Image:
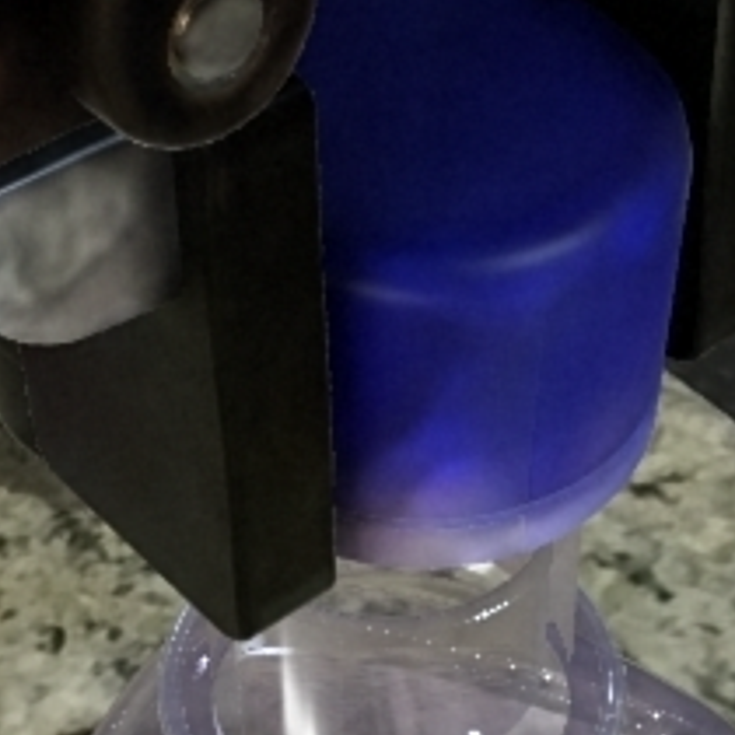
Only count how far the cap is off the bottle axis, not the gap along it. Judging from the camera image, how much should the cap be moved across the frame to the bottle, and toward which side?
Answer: 1.7 mm toward the left
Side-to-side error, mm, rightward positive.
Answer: 1.7 mm
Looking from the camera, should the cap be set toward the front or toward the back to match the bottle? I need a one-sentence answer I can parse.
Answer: It should be set toward the front.
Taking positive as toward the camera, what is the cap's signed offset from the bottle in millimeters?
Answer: -2.5 mm
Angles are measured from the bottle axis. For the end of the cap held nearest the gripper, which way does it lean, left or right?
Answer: right
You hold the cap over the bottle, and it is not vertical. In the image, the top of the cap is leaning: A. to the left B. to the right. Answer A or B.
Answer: B
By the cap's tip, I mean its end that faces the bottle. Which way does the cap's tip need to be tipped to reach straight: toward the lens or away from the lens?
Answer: Toward the lens, by 4°.
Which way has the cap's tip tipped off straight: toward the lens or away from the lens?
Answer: Away from the lens, by 4°.
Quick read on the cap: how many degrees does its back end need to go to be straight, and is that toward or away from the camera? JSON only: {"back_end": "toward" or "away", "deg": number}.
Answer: {"back_end": "away", "deg": 4}
